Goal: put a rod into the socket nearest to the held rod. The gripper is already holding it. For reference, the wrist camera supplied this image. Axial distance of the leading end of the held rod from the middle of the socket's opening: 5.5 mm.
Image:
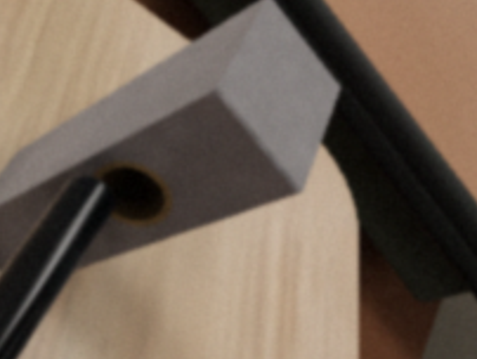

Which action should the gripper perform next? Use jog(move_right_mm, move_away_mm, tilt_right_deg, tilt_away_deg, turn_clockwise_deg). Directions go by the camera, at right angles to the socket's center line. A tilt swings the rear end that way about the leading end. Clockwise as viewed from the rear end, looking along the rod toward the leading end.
jog(6.9, 0.3, 2, -3, 0)
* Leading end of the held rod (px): (92, 193)
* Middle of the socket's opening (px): (130, 194)
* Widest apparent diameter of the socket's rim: 69 px
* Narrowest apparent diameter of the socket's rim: 49 px
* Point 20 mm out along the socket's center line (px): (93, 256)
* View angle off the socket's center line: 44.0°
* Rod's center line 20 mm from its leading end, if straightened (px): (51, 255)
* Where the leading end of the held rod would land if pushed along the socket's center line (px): (102, 177)
